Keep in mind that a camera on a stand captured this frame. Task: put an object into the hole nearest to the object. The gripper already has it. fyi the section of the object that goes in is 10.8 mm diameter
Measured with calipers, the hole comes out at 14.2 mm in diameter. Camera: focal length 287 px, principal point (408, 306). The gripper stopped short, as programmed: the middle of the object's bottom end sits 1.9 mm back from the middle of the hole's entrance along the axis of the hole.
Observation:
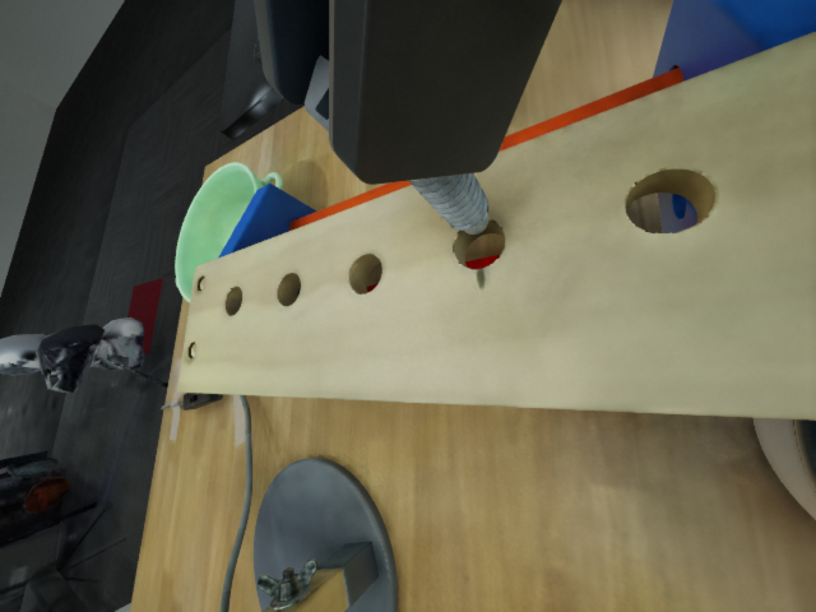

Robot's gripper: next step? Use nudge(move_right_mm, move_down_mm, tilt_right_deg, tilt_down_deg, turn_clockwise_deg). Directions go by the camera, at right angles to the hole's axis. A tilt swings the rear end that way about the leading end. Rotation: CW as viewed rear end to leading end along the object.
nudge(-0.3, 5.5, 0, -2, 0)
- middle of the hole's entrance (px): (478, 243)
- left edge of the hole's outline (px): (453, 249)
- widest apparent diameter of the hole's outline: 54 px
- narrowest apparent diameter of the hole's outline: 46 px
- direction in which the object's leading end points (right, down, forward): [0.49, 0.14, 0.86]
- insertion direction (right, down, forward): [0.50, 0.17, 0.85]
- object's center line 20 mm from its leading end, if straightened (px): (449, 184)
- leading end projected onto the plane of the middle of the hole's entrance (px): (478, 225)
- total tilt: 2 degrees
